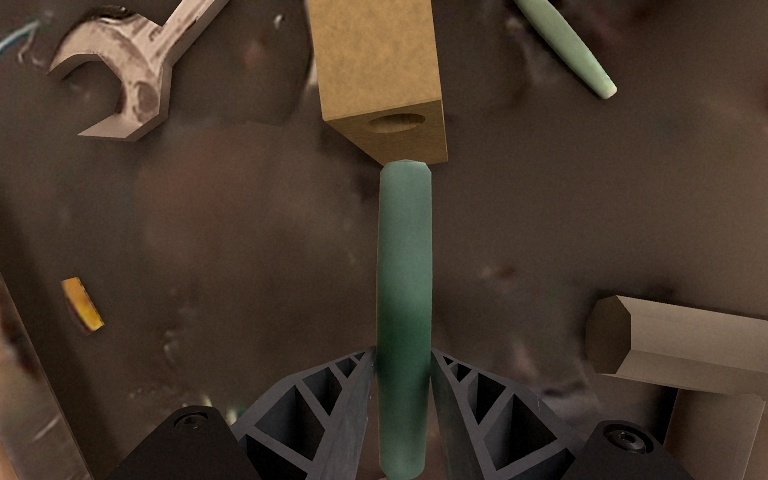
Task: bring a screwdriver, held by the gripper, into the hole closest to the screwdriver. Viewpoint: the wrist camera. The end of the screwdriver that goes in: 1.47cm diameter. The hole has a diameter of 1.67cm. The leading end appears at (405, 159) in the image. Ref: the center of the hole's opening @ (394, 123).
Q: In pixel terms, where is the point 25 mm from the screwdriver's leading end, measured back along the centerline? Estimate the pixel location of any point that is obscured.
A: (404, 249)

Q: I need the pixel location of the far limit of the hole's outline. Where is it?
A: (395, 131)

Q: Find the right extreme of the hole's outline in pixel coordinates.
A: (425, 119)

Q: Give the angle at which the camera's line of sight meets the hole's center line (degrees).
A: 74

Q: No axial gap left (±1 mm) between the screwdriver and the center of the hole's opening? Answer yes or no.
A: no

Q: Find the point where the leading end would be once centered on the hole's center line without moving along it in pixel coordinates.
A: (398, 159)

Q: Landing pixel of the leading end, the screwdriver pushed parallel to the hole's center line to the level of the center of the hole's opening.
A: (401, 124)

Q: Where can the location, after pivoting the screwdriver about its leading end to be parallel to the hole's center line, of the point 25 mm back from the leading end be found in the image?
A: (416, 249)

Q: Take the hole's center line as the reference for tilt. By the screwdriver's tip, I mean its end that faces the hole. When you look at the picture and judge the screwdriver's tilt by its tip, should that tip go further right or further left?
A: The tip should go further left.

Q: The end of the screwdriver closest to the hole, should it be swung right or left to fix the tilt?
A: It should be swung left.

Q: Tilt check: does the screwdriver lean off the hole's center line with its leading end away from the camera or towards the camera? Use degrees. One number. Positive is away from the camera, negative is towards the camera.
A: -6

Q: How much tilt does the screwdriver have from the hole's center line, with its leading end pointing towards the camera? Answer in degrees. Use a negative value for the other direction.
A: +6
